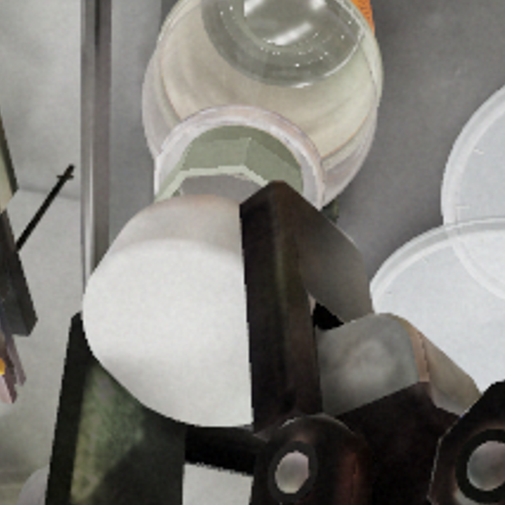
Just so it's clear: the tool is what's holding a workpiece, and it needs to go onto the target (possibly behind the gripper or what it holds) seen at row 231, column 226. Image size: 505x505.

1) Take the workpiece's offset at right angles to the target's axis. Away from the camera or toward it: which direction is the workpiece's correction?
Away from the camera.

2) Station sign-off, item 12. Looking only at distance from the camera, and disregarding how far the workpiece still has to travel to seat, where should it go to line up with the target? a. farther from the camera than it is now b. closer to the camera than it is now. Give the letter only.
a

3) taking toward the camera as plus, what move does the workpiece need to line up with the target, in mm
-3.2 mm

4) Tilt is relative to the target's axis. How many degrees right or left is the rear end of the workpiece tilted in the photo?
6.4° left.

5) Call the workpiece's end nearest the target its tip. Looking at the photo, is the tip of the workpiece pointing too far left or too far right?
It's pointing too far right.

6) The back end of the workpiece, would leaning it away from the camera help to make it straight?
Yes

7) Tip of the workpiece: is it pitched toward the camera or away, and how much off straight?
Away, 3.9°

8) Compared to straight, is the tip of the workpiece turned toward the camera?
No
